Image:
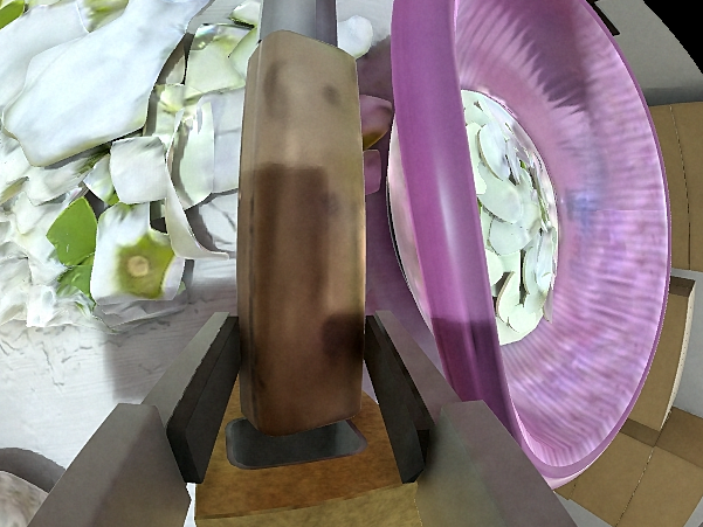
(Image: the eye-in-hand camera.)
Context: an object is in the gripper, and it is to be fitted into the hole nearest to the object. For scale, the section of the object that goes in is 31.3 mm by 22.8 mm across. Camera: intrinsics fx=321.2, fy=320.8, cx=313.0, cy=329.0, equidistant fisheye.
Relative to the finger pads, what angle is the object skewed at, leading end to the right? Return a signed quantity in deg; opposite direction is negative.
-1
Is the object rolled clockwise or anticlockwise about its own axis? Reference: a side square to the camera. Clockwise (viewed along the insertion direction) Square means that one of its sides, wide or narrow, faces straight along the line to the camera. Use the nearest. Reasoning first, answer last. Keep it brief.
Across its leading end, its midline runs from (248, 425) to (344, 403)
Square to the camera, that would run from (246, 414) to (353, 413)
So it's rolled about 28° anticlockwise
Answer: Anticlockwise
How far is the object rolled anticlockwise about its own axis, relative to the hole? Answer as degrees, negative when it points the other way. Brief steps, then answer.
Across its leading end, its midline runs from (248, 425) to (344, 403)
Matched to the hole, that would run from (245, 419) to (350, 408)
So it's rolled about 15° anticlockwise
Answer: 15
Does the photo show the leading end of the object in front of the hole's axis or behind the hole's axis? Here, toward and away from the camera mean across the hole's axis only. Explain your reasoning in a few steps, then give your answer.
Leading end at (300, 414), hole at (293, 435)
Gap along the axis ≈ 1.2 mm
Pushed straight in, it lands at (300, 418)
Its miss has a component of 16.9 px away from the viewer
Scale that way ≈ 1.79 px/mm
Offset = 16.9 / 1.79 = 9.4 mm
Answer: Behind
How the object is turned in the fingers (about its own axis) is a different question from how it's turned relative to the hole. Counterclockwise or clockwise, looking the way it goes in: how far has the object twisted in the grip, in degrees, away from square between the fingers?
counterclockwise, 30 degrees
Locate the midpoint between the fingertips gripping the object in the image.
(302, 335)
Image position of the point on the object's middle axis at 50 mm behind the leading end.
(299, 233)
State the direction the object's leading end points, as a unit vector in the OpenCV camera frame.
[0.00, 0.99, 0.16]
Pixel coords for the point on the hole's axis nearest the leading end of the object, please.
(293, 431)
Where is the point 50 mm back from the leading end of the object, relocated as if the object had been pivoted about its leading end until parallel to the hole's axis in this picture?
(300, 231)
